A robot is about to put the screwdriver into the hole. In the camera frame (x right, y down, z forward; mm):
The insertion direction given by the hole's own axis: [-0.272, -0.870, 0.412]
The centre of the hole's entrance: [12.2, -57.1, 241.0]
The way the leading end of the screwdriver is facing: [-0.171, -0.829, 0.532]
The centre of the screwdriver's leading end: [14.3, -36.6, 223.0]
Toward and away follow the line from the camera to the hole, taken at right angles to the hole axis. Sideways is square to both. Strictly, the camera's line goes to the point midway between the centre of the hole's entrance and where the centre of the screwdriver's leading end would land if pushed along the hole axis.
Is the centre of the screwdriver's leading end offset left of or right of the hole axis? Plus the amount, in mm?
Left, 3.0 mm

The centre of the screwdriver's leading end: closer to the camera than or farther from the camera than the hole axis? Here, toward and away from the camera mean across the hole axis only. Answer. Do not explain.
Closer

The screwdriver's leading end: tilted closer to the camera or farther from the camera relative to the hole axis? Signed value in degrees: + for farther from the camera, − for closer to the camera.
+9

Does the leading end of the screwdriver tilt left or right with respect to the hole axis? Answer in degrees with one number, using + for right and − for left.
+4
